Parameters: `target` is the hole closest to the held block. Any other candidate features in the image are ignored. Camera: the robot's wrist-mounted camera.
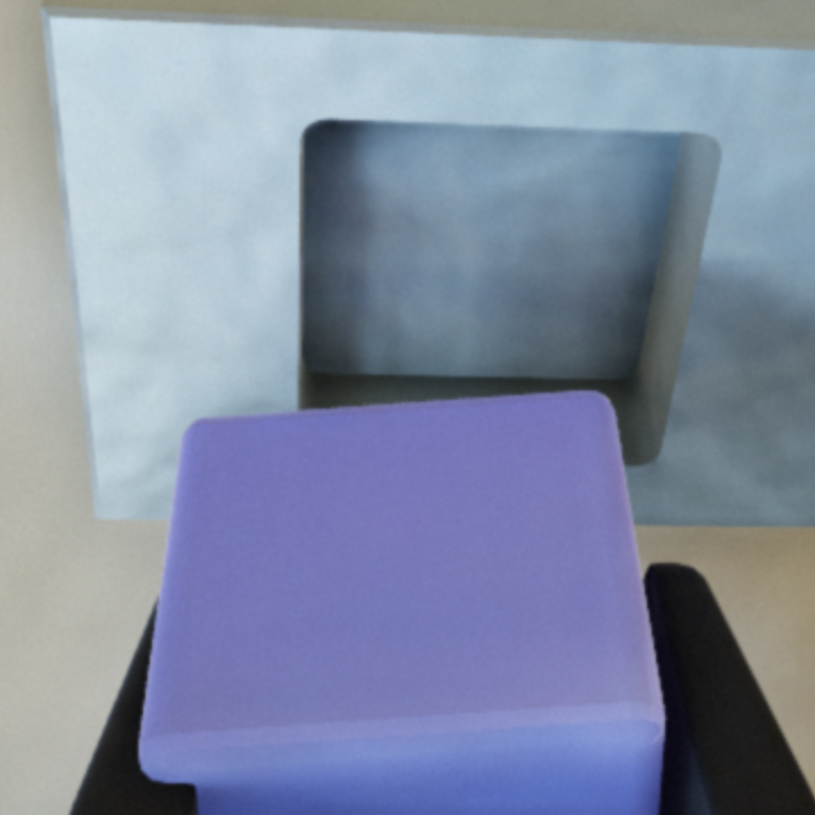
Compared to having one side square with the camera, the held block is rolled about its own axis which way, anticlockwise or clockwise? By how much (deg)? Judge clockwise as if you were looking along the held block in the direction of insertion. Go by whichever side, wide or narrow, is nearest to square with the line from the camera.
anticlockwise, 4 deg

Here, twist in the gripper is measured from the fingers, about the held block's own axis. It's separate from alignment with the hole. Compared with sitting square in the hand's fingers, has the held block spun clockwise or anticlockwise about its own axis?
anticlockwise

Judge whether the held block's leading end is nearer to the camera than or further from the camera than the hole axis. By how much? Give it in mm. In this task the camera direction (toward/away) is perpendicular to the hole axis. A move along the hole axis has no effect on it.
further, 10 mm

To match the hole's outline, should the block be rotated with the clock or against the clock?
with

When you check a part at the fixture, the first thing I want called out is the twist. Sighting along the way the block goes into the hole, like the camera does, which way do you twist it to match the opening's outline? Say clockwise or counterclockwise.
clockwise

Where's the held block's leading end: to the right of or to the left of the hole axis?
left

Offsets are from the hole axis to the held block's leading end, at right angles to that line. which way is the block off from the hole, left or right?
left

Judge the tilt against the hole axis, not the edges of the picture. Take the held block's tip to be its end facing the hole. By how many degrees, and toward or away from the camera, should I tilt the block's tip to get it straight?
6 degrees, away from the camera.
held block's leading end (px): [413, 537]
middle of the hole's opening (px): [496, 309]
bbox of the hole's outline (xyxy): [297, 117, 726, 466]
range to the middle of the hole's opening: 11.0 cm
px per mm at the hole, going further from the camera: 10.6
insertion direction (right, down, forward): [-0.06, -0.60, 0.80]
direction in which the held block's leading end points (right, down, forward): [-0.04, -0.68, 0.73]

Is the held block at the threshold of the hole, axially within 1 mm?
no
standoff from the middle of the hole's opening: 14 mm
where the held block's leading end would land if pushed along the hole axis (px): [408, 415]
